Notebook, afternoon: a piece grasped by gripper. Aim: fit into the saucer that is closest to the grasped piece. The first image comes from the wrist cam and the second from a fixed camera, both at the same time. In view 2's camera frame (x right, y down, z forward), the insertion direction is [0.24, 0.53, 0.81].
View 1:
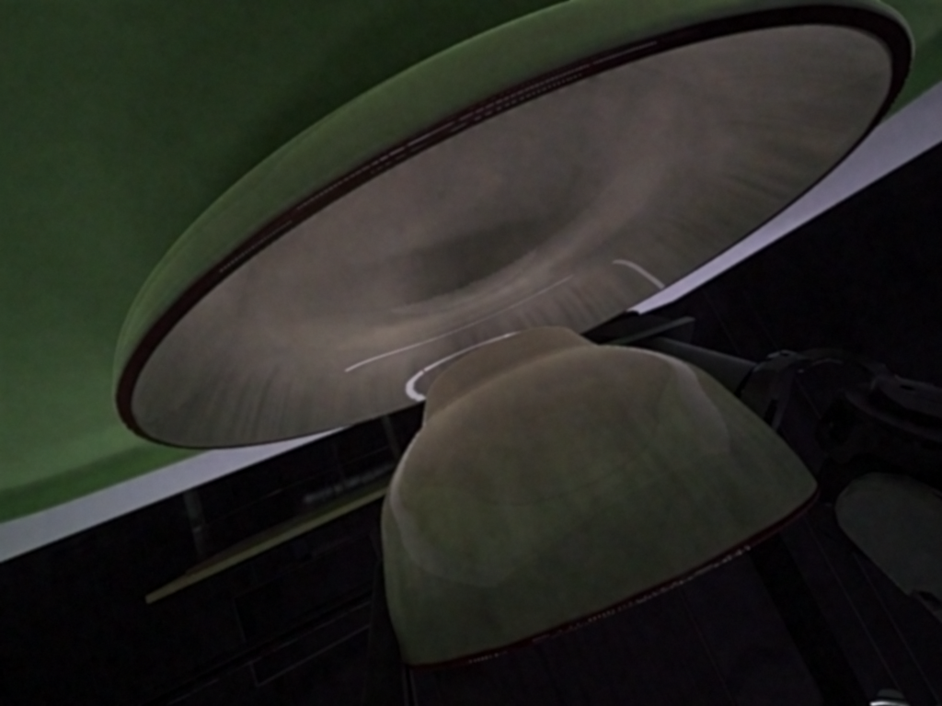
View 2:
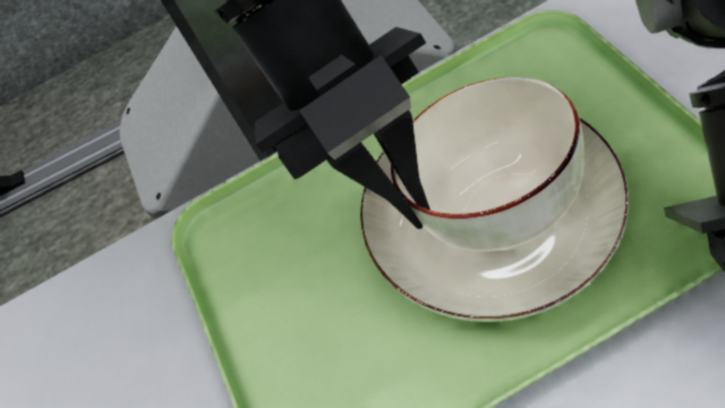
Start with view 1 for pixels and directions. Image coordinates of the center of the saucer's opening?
[508, 330]
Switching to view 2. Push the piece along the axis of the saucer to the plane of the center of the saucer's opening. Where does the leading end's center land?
[511, 221]
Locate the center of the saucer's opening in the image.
[488, 196]
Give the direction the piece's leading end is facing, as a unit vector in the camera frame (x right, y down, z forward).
[0.40, 0.64, 0.66]
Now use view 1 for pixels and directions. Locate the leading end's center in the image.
[502, 372]
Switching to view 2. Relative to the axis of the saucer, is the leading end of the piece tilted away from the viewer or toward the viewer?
toward
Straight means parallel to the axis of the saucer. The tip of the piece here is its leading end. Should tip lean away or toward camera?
away
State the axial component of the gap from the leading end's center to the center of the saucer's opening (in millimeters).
8
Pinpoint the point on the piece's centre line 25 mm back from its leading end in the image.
[499, 190]
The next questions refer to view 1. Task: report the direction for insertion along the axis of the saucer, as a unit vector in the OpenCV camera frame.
[-0.39, -0.90, 0.18]
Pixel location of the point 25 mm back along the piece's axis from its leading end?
[531, 436]
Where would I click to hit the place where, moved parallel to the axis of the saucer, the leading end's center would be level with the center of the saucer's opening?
[493, 352]
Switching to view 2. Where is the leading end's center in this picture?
[510, 215]
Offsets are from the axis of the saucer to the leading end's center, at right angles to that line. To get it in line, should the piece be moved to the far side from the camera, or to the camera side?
To the far side from the camera, 22 mm.
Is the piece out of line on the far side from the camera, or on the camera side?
On the camera side, 22 mm.
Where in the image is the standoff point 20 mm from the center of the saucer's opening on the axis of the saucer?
[485, 180]
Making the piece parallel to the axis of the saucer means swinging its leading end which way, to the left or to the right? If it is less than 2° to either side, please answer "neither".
left
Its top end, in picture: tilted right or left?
left
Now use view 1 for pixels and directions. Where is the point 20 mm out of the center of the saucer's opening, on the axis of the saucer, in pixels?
[536, 391]
